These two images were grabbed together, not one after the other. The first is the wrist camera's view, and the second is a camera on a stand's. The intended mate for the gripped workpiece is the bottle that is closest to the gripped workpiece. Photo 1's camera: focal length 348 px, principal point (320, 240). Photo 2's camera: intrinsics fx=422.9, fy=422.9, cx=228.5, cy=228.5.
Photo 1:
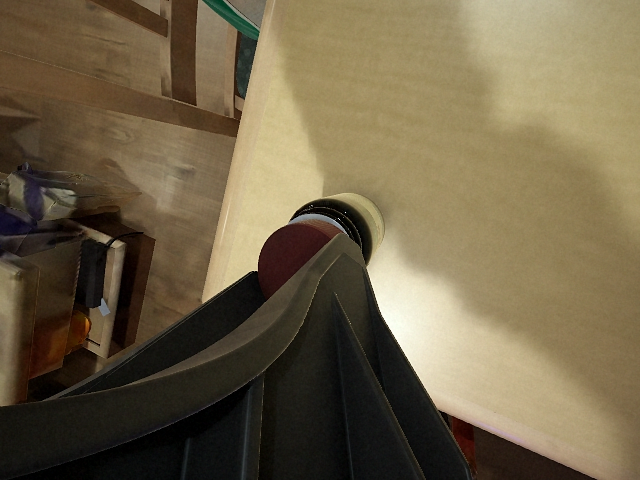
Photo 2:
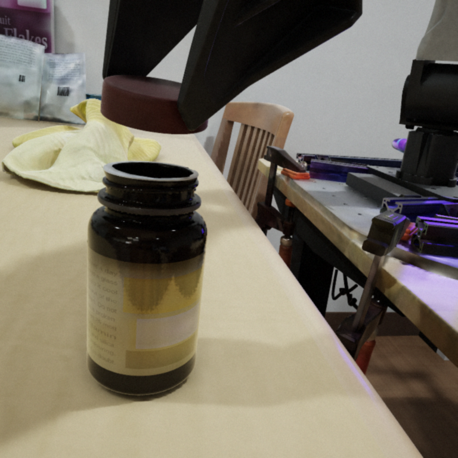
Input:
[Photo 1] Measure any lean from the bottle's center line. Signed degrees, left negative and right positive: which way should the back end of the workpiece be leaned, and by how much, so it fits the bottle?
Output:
+11°
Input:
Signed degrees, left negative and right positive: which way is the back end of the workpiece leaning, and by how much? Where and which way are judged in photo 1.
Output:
-11°
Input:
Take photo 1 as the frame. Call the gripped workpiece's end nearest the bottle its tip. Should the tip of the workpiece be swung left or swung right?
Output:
It should be swung left.
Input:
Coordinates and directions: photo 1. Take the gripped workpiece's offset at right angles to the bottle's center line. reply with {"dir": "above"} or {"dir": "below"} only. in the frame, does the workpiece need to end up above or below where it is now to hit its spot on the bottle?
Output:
{"dir": "above"}
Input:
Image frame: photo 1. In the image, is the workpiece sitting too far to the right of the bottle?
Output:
Yes
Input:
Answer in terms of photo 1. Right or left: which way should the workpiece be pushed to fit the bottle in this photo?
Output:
It should be pushed to the left.
